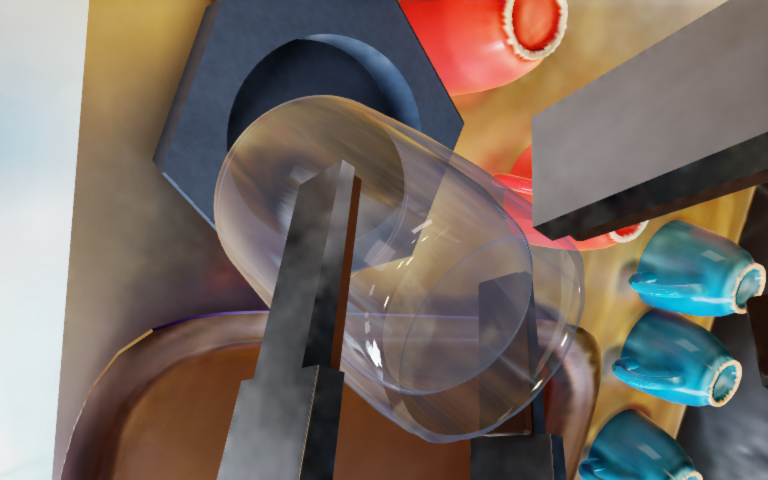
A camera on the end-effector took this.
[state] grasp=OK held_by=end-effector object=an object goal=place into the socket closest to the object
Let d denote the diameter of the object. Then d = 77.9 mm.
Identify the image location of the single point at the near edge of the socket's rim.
(233, 103)

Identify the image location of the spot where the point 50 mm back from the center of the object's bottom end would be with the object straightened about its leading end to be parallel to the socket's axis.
(378, 231)

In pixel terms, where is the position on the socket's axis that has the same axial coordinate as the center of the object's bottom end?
(340, 147)

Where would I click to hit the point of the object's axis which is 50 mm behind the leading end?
(381, 249)

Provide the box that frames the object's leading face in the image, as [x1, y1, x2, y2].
[214, 95, 406, 292]

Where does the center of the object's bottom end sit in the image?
(318, 200)

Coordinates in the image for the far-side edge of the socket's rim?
(413, 179)

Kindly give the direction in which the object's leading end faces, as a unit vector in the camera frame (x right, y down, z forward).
[-0.48, -0.36, 0.80]

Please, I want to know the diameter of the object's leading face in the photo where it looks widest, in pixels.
206 px

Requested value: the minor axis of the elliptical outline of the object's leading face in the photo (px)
183 px

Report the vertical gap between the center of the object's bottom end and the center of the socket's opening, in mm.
7.9 mm

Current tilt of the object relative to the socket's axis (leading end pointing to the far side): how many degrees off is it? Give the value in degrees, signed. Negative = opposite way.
-4

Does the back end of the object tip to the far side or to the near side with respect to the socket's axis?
far side

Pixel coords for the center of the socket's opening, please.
(332, 144)

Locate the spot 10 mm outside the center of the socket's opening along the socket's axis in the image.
(342, 147)

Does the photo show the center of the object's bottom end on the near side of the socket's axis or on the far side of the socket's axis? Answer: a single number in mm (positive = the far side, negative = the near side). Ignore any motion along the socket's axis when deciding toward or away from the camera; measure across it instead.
-0.8

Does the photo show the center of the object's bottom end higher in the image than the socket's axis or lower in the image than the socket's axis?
lower

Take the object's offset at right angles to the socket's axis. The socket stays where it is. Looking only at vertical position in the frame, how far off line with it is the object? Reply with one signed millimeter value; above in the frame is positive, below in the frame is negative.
-21.7 mm

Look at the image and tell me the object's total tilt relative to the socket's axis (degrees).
7°
